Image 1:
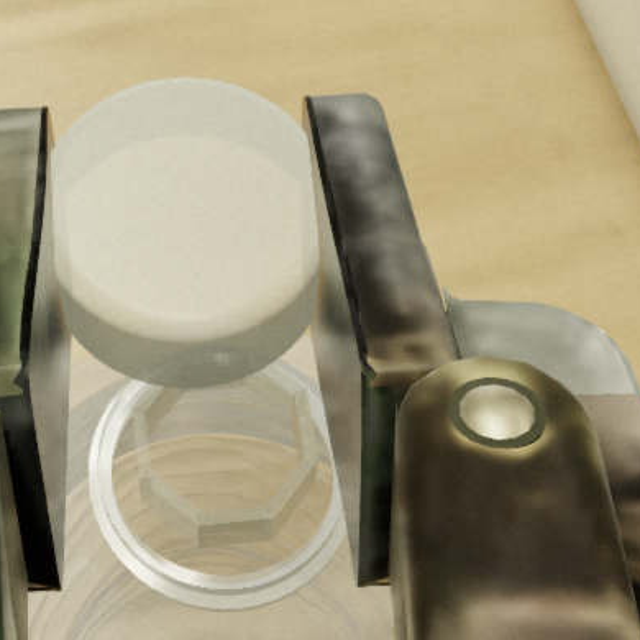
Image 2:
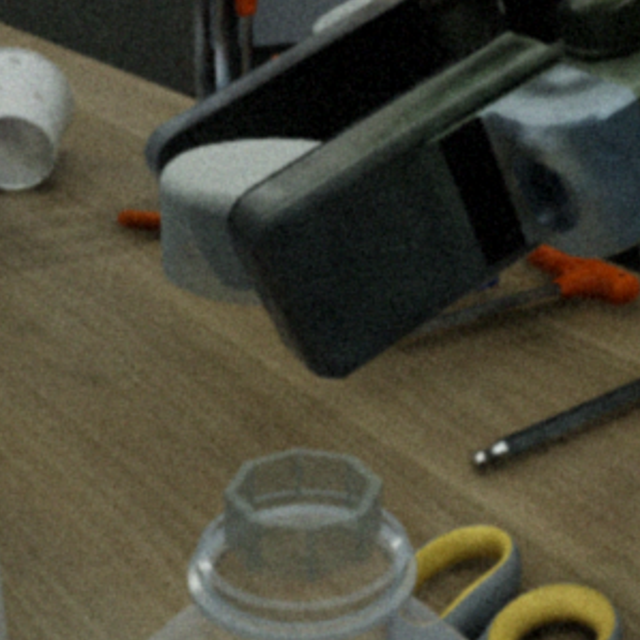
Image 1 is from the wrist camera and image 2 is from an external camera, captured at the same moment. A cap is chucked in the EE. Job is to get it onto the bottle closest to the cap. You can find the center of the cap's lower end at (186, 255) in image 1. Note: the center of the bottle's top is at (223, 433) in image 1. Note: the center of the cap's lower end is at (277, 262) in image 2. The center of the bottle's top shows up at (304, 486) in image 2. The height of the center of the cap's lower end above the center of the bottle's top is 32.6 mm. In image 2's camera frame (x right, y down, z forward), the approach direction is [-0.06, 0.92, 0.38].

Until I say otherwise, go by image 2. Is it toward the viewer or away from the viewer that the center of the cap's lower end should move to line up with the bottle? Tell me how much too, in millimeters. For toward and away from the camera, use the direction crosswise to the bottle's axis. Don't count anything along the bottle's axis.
5 mm away
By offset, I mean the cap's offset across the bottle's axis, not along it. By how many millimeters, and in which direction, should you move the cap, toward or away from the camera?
5 mm away from the camera
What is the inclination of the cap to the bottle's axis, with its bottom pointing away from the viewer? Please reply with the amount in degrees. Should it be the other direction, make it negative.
1
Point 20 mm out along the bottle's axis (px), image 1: (225, 359)
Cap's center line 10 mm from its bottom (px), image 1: (183, 201)
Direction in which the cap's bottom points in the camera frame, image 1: [0.07, 0.56, 0.82]
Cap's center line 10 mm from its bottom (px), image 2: (276, 178)
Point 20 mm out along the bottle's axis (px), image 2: (305, 344)
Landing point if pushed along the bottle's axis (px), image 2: (278, 507)
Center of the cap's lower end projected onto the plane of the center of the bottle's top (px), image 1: (190, 390)
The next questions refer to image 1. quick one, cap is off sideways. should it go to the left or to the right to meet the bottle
to the right
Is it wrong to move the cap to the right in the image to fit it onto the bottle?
No
